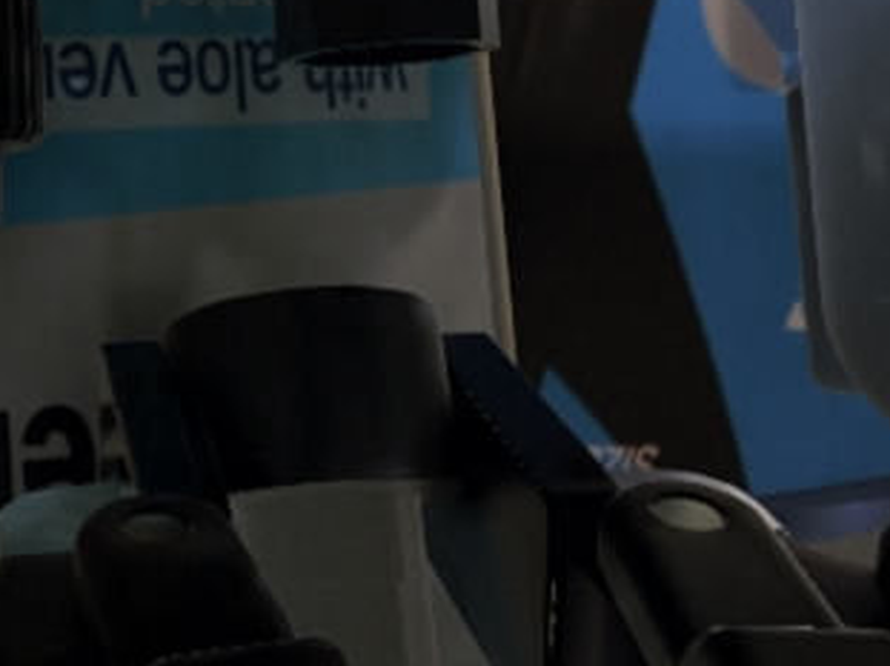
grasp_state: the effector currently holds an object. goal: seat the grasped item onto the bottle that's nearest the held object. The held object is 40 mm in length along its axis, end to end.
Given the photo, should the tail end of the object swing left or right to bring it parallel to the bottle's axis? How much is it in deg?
Left, 4°
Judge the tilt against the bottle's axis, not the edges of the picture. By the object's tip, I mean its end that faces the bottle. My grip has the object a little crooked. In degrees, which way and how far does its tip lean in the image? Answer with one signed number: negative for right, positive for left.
4°
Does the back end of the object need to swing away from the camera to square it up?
Yes
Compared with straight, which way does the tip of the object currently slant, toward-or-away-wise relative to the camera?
Away from the camera
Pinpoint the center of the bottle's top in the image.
(388, 55)
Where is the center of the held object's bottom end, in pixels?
(296, 320)
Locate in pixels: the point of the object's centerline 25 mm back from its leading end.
(330, 591)
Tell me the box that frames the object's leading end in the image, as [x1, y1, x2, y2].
[160, 282, 435, 352]
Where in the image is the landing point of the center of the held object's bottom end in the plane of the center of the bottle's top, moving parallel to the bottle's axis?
(279, 62)
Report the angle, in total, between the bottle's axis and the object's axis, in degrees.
16°
